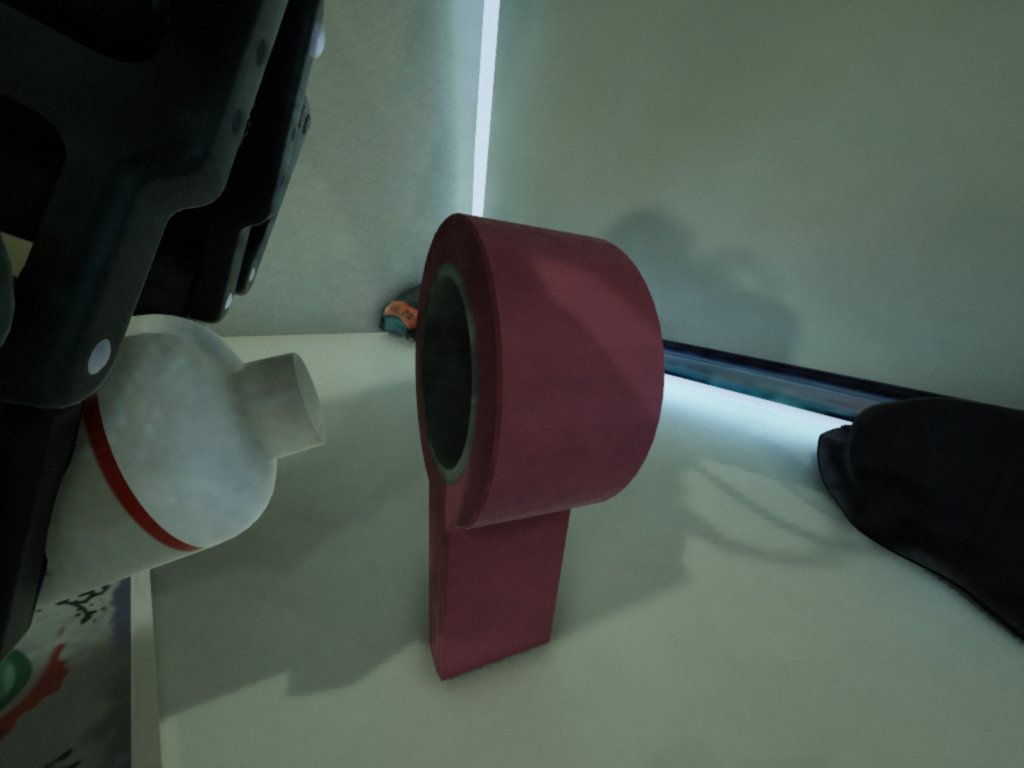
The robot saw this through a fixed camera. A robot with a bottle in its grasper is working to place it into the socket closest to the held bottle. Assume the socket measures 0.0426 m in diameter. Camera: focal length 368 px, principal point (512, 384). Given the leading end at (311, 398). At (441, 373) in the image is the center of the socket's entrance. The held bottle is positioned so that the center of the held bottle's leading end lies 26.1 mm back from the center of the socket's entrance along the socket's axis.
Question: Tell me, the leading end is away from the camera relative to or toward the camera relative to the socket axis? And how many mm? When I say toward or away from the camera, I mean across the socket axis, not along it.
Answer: 1.1 mm away

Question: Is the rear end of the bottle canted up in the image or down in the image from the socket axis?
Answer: Down

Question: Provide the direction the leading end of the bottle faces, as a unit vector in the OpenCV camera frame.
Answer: [0.90, -0.28, 0.33]

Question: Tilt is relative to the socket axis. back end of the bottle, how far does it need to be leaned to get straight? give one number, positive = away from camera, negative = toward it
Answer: -4°

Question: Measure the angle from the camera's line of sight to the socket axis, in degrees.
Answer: 76

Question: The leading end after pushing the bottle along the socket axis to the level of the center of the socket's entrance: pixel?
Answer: (440, 393)

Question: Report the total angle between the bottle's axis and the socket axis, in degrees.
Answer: 15
